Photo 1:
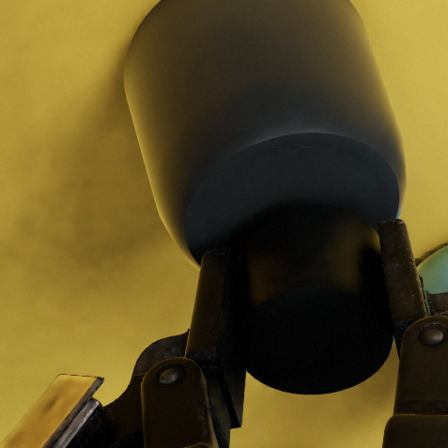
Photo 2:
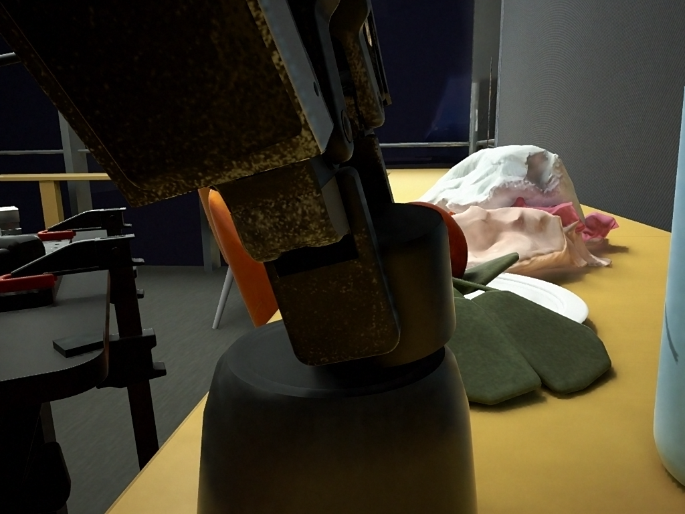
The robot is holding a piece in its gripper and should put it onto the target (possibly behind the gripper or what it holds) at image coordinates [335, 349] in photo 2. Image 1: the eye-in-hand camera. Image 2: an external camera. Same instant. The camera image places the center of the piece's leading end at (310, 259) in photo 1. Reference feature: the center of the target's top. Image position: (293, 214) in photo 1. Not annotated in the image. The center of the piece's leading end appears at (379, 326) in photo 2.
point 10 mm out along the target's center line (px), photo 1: (301, 242)
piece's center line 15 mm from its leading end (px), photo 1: (313, 304)
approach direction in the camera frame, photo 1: [-0.20, -0.55, 0.81]
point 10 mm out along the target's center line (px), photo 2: (334, 311)
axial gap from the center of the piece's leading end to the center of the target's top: 6.3 mm
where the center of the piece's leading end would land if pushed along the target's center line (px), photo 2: (379, 350)
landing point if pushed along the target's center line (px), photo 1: (305, 242)
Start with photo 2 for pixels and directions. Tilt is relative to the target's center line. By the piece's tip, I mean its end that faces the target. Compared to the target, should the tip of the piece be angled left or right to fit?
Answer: Left.
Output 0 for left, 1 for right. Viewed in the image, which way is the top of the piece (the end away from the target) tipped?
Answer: 0
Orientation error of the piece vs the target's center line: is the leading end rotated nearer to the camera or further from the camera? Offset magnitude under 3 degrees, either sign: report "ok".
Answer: further
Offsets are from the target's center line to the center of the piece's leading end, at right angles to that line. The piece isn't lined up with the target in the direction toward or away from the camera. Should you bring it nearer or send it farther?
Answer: Farther
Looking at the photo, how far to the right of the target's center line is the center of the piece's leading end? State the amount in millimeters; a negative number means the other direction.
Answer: 11.2
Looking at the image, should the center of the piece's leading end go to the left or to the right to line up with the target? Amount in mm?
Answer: left, 11.2 mm
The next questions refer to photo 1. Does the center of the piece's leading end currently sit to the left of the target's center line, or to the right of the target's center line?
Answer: right
